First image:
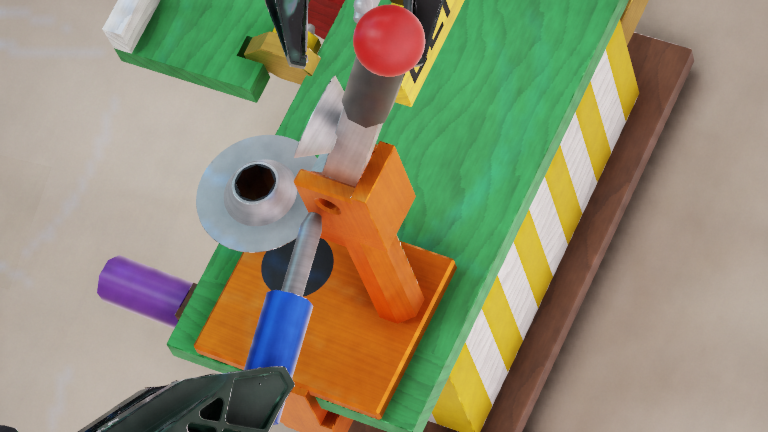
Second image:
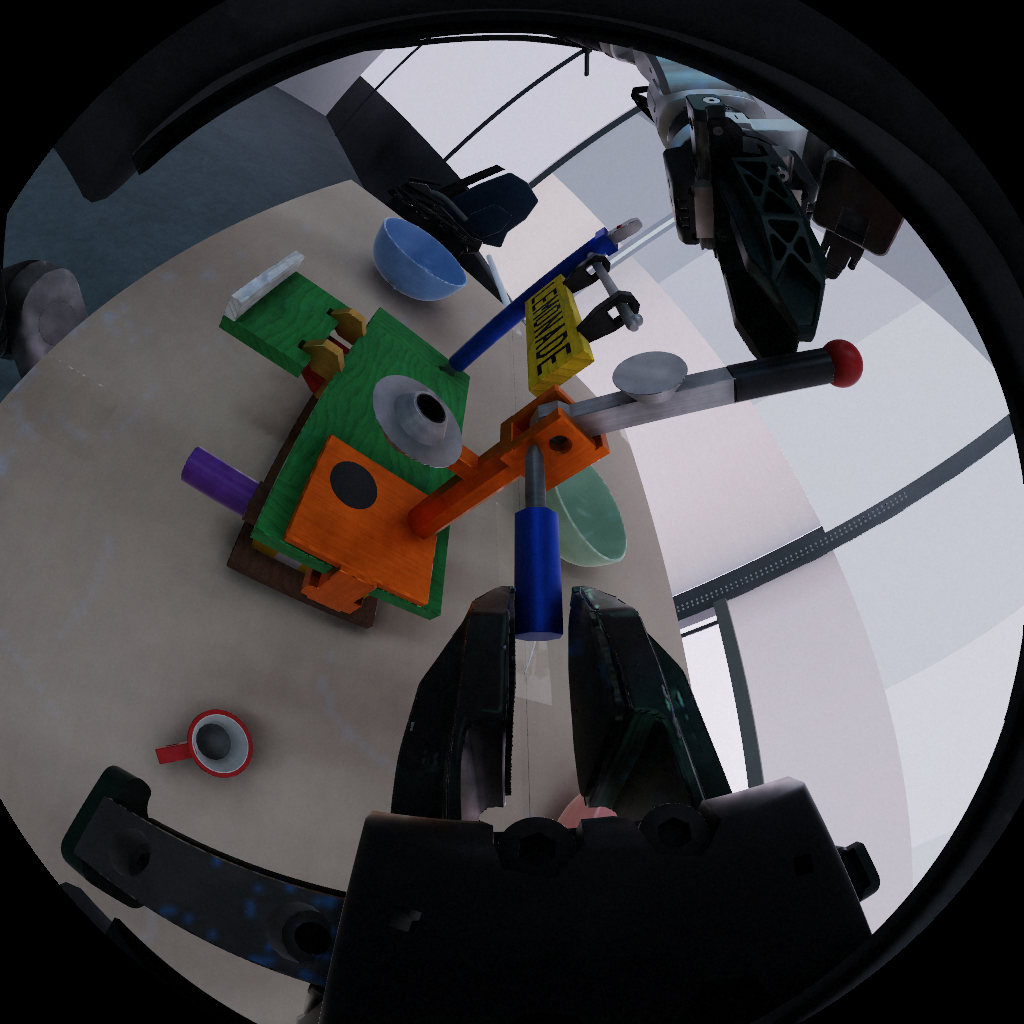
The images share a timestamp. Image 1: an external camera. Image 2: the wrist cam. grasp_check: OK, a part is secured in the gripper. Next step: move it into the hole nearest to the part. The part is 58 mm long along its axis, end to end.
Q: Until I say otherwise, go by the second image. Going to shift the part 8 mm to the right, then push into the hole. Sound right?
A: Not yet. Tilt the part's tail end 10° toward the viewer, pivoting on its leading end. Then make that move, and slide it straight in.

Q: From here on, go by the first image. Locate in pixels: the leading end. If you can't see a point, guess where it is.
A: (315, 214)

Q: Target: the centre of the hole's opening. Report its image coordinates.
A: (327, 205)

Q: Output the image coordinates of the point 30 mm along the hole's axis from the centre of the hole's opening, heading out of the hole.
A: (279, 301)

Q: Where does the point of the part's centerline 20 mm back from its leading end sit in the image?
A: (294, 282)

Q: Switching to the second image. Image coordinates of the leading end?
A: (534, 448)

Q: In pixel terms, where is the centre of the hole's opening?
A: (559, 444)

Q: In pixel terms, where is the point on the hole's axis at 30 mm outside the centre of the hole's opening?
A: (566, 520)

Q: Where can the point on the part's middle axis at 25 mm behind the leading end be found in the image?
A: (536, 518)

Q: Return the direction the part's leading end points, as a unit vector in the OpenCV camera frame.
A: [0.01, -0.88, 0.48]

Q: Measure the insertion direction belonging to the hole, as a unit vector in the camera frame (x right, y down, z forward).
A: [0.01, -0.78, 0.63]

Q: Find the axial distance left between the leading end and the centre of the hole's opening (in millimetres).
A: 1

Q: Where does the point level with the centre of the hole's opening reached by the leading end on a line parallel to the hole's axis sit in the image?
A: (533, 446)

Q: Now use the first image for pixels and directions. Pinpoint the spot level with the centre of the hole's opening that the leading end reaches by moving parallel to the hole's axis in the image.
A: (316, 211)
